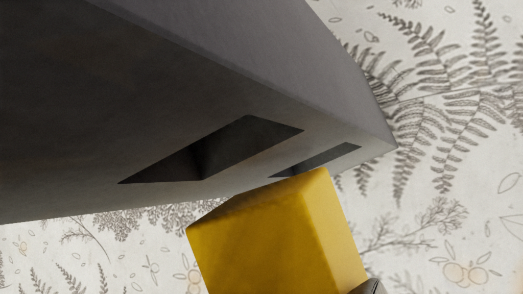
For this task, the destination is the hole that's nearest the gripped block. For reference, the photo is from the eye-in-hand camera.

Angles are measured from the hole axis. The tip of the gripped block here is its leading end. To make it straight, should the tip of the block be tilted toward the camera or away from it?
The tip should be tilted 13° away from the camera.

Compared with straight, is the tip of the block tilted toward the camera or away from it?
The tip is tilted 13° toward the camera.

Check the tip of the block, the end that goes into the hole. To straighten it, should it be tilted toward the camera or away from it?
Away from it

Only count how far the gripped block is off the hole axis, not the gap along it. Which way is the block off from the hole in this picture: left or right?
right

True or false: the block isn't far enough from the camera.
False

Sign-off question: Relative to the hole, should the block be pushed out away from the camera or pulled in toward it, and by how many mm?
In toward the camera, 5.7 mm

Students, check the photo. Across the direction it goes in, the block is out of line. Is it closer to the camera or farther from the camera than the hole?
Farther
